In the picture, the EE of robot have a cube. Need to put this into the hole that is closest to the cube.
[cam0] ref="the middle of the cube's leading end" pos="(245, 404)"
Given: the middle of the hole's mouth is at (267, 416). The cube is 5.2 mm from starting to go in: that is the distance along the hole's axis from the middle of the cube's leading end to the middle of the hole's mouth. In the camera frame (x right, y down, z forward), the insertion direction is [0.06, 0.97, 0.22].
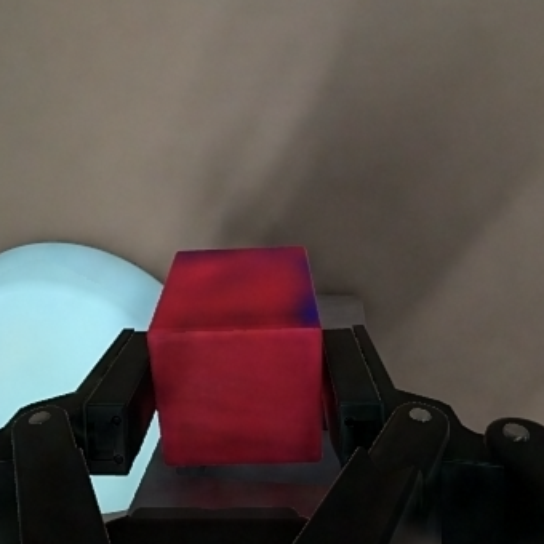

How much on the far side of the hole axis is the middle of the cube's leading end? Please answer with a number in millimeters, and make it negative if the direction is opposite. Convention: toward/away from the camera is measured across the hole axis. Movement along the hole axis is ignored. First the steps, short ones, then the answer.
Leading end at (245, 404), hole at (267, 416)
Gap along the axis ≈ 5.2 mm
Pushed straight in, it lands at (246, 416)
Its miss has a component of 1.6 px farther from the camera
Scale that way ≈ 2.0 px/mm
Offset = 1.6 / 2.0 = 0.8 mm
Answer: 0.8
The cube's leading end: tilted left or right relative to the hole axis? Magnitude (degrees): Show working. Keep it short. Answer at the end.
Leading end at (245, 404)
30 mm back along its center line: (240, 333)
If it were straight, that would be at (239, 328)
The difference has a component of 0.6 px right
At about 2.94 px/mm, that's 0.6 / 2.94 = 0.2 mm
Its rear end leans asin(0.2 / 30) = 0° that way
Answer: 0°
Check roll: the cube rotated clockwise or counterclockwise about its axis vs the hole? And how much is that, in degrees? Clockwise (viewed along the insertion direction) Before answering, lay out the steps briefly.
Across its leading end, its midline runs from (177, 406) to (314, 402)
Matched to the hole, that would run from (179, 399) to (314, 409)
So it's rolled about 7° counterclockwise
Answer: 7° counterclockwise
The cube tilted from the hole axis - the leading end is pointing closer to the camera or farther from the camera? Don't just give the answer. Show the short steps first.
Leading end at (245, 404)
30 mm back along its center line: (240, 333)
If it were straight, that would be at (239, 328)
The difference has a component of 4.1 px closer to the camera
At about 1.59 px/mm, that's 4.1 / 1.59 = 2.6 mm
Its rear end leans asin(2.6 / 30) = 5° that way, so its leading end points farther from the camera
Answer: farther
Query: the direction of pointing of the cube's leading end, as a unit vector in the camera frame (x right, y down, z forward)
[0.05, 0.95, 0.31]
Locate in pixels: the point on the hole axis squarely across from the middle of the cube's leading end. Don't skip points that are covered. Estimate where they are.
(267, 404)
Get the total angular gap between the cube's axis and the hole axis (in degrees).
5
